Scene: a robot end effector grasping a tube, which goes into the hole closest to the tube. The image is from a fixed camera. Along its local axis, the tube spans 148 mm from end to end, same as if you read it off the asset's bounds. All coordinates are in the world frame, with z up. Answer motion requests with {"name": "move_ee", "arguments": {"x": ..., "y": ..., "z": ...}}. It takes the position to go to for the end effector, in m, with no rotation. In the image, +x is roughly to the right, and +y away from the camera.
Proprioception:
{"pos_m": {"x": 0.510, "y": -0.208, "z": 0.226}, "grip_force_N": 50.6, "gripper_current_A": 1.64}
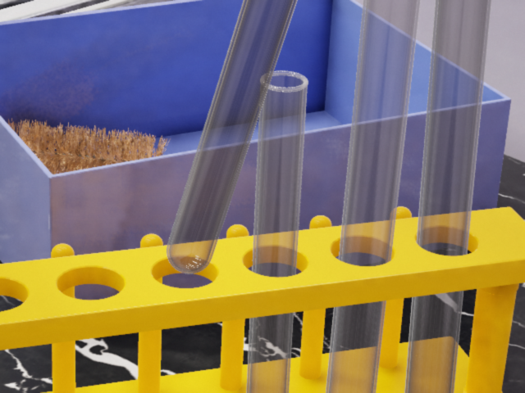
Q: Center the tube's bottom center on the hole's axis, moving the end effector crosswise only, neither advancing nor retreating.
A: {"name": "move_ee", "arguments": {"x": 0.510, "y": -0.199, "z": 0.226}}
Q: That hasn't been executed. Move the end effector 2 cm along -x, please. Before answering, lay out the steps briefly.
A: Now at {"x": 0.510, "y": -0.208, "z": 0.226}
Move by {"x": -0.020, "y": 0.000, "z": 0.000}
x: 0.510 - 0.020 = 0.490
y: -0.208 + 0.000 = -0.208
z: 0.226 + 0.000 = 0.226
Answer: {"name": "move_ee", "arguments": {"x": 0.490, "y": -0.208, "z": 0.226}}
